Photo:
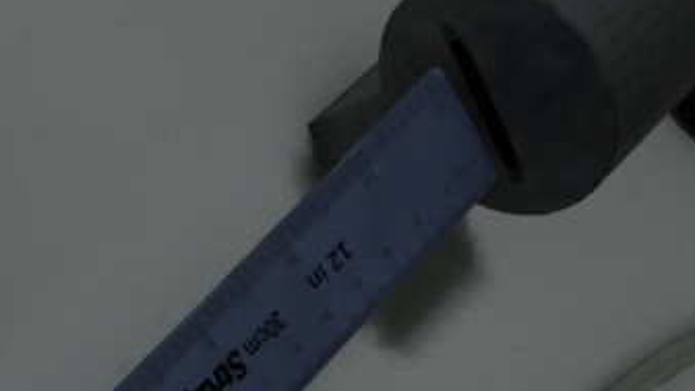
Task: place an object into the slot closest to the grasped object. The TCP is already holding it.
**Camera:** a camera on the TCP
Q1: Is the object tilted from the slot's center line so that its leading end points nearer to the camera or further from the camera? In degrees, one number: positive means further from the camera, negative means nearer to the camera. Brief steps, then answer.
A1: Leading end at (470, 121)
50 mm back along its center line: (326, 271)
If it were straight, that would be at (322, 263)
The difference has a component of 3.2 px further from the camera
At about 2.4 px/mm, that's 3.2 / 2.4 = 1.3 mm
Its rear end leans asin(1.3 / 50) = 1° that way, so its leading end points nearer to the camera
=> -1
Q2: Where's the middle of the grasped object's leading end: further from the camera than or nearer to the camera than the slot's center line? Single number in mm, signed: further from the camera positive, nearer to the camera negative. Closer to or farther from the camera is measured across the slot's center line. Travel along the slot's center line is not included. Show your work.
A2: Leading end at (470, 121), slot at (485, 106)
Gap along the axis ≈ 4.3 mm
Pushed straight in, it lands at (482, 110)
Its miss has a component of 5.2 px further from the camera
Scale that way ≈ 3.39 px/mm
Offset = 5.2 / 3.39 = 1.5 mm
=> 1.5
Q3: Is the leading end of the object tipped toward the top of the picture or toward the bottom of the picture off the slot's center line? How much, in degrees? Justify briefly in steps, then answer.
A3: Leading end at (470, 121)
50 mm back along its center line: (326, 271)
If it were straight, that would be at (322, 263)
The difference has a component of 9.3 px toward the bottom of the picture
At about 4.74 px/mm, that's 9.3 / 4.74 = 2.0 mm
Its rear end leans asin(2.0 / 50) = 2° that way, so its leading end points toward the top of the picture
=> 2° up
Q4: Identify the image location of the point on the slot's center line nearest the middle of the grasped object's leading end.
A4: (473, 118)
